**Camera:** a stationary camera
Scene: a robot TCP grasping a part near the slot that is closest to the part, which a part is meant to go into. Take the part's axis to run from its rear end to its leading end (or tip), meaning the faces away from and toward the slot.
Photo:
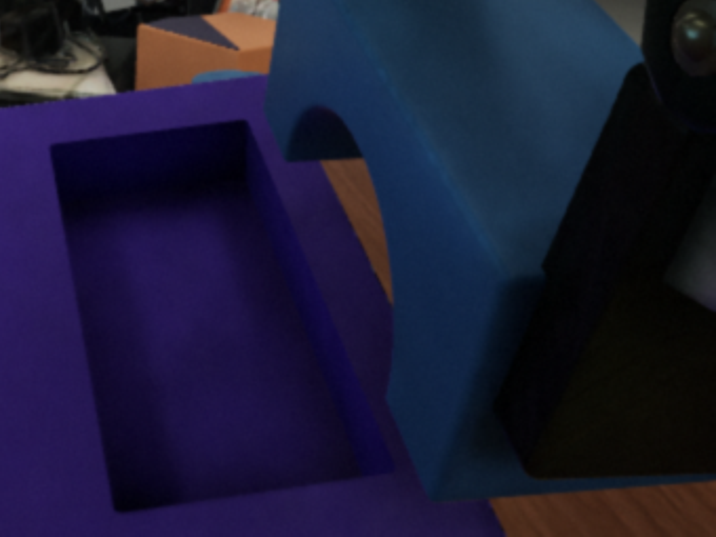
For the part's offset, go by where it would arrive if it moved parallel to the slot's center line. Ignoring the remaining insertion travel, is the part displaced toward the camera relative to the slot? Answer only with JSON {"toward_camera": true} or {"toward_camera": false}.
{"toward_camera": true}

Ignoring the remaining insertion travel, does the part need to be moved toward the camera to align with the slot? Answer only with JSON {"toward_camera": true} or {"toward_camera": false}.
{"toward_camera": false}

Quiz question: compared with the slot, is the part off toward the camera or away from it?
Toward it

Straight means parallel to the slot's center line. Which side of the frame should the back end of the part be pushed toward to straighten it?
Left

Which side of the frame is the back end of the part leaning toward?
Right

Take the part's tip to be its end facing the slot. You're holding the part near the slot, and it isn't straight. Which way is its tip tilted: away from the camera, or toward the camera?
toward

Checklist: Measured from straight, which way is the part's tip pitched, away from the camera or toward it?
The tip is pitched 2° toward the camera.

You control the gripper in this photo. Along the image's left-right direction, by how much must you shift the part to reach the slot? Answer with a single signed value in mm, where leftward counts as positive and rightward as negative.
+30.1 mm
